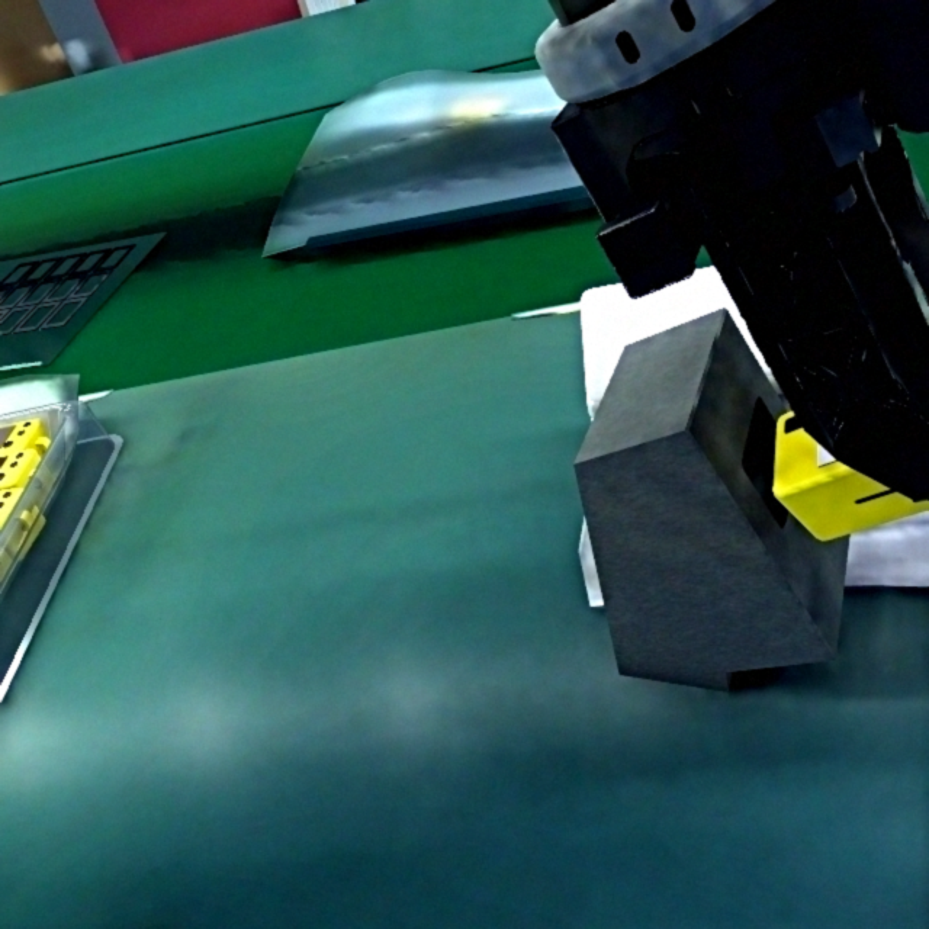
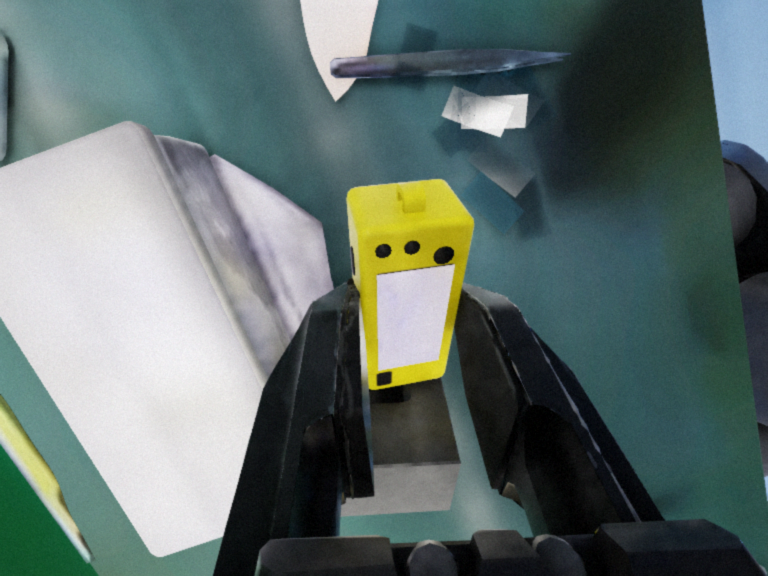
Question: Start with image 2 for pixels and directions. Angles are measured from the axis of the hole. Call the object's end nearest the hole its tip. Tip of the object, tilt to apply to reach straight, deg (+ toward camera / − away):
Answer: 7°
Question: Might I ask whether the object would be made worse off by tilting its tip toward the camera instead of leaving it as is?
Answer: No
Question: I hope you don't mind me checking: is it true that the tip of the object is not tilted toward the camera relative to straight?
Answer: Yes
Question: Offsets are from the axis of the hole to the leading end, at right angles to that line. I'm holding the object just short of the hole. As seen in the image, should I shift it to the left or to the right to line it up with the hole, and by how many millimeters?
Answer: To the left, 11.0 mm
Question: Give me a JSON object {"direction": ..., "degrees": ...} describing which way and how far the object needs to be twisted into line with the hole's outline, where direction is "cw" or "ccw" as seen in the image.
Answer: {"direction": "cw", "degrees": 9}
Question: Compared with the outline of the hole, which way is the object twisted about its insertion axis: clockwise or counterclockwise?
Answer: It's twisted counterclockwise.
